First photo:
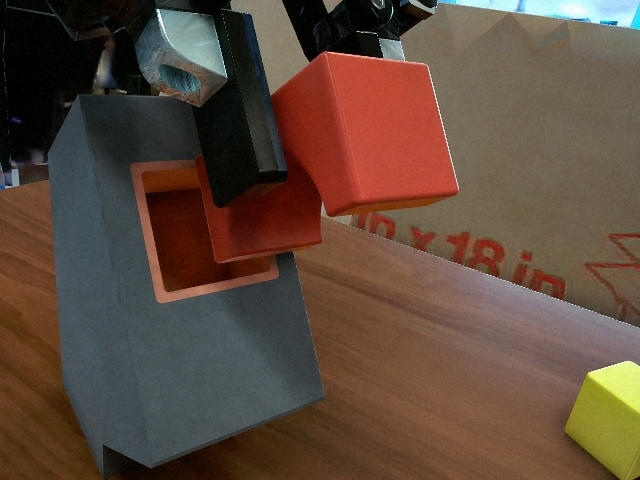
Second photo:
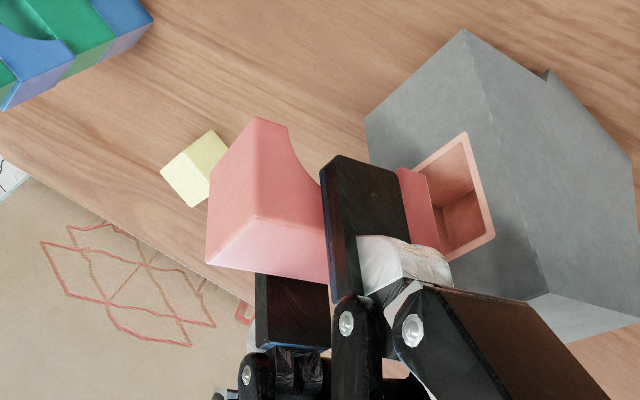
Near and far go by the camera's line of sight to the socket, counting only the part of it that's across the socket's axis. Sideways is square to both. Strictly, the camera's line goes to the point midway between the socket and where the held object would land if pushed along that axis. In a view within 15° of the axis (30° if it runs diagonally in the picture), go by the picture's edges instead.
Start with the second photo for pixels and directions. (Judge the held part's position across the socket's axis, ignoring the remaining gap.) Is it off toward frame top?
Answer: No

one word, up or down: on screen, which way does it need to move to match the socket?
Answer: up

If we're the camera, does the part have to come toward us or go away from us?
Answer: toward us

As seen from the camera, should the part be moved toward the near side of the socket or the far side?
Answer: near

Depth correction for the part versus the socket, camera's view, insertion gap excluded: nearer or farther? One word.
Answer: nearer

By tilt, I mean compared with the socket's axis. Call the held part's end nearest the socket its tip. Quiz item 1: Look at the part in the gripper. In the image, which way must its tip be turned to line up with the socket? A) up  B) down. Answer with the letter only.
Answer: B

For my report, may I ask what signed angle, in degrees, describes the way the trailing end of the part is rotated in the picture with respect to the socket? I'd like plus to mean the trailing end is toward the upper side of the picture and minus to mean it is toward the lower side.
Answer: -1.9°
